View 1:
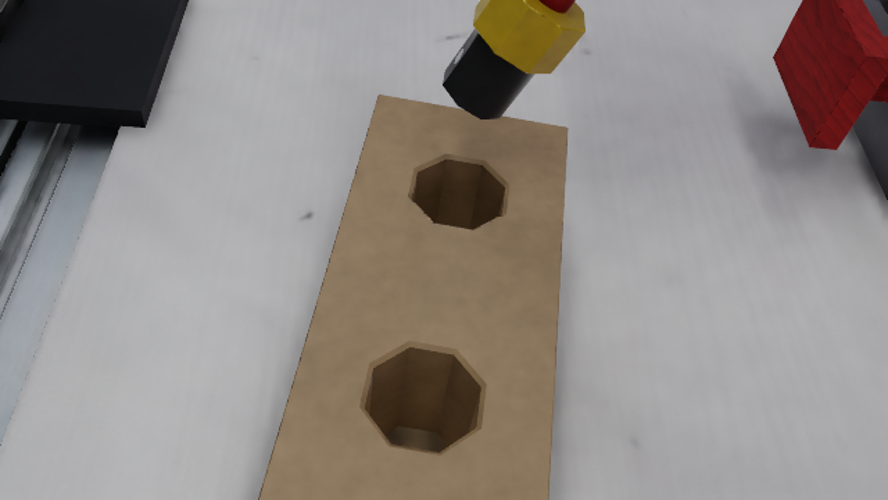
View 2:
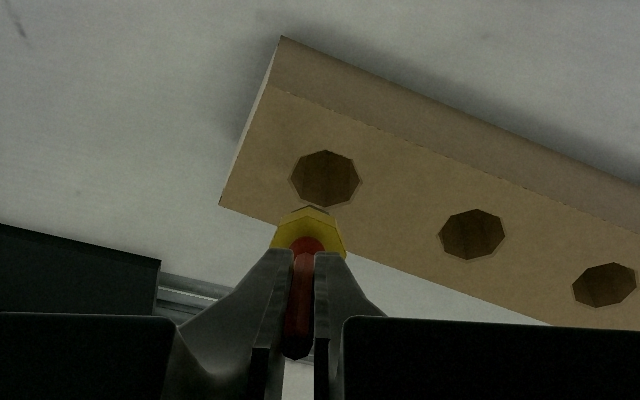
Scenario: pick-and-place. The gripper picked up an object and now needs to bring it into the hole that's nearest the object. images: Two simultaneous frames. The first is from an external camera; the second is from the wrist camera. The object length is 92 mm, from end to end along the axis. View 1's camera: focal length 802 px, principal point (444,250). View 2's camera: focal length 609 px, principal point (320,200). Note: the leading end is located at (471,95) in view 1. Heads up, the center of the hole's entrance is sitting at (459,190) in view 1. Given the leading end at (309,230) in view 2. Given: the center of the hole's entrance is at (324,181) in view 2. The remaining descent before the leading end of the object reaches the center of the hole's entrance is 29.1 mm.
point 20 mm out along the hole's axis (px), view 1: (469,133)
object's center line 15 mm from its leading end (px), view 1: (507,48)
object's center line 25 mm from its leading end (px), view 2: (307,250)
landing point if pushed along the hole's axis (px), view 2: (315,180)
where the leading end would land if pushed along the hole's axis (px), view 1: (456,180)

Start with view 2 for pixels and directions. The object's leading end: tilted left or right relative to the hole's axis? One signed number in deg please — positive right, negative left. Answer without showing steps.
0

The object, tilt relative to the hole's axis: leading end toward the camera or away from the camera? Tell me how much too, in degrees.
away, 26°

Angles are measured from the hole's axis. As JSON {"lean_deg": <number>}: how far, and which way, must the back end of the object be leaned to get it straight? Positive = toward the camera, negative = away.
{"lean_deg": -26}
